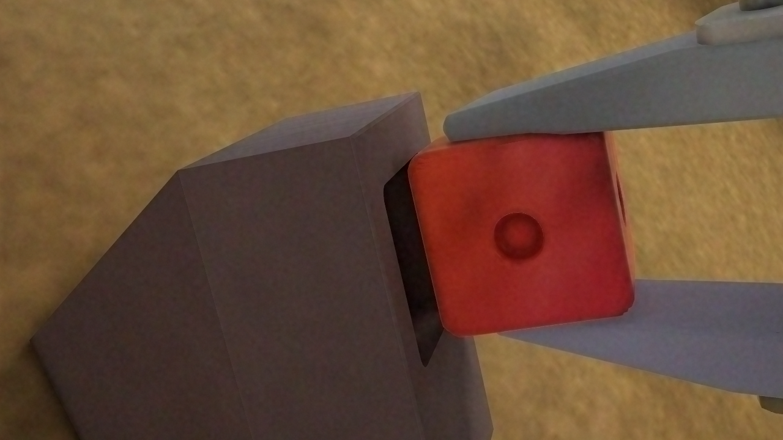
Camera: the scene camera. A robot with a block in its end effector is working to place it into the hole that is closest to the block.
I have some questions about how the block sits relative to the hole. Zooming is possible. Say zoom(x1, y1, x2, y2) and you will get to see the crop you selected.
zoom(310, 40, 700, 430)
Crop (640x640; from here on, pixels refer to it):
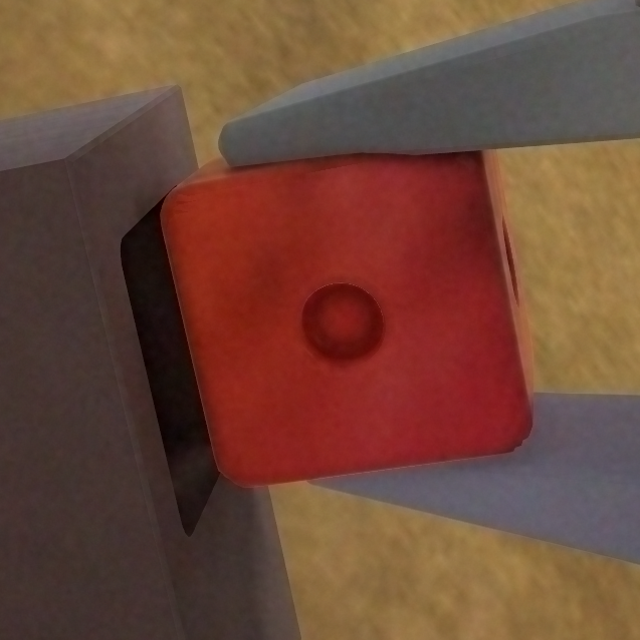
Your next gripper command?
Move the block 4.0 mm toward the bottom of the picture and 1.3 mm to the far side. Then guide it straight in.
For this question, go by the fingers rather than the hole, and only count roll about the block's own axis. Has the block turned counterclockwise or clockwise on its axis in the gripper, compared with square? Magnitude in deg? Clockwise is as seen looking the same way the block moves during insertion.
Clockwise, 5.5°
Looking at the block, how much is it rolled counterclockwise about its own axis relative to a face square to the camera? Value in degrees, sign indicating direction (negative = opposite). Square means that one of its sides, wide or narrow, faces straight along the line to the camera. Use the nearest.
12.3
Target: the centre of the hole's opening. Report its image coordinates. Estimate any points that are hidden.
(183, 350)
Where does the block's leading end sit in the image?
(214, 311)
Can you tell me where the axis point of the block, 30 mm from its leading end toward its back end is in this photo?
(475, 267)
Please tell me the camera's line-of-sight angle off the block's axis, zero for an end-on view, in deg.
76.1°
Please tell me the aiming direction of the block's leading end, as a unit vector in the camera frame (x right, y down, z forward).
[-0.94, 0.16, 0.29]
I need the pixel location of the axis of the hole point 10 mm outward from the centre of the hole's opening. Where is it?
(266, 337)
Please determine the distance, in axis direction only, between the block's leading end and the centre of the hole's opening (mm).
4.7 mm
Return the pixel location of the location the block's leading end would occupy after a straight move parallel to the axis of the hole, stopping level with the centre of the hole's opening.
(175, 317)
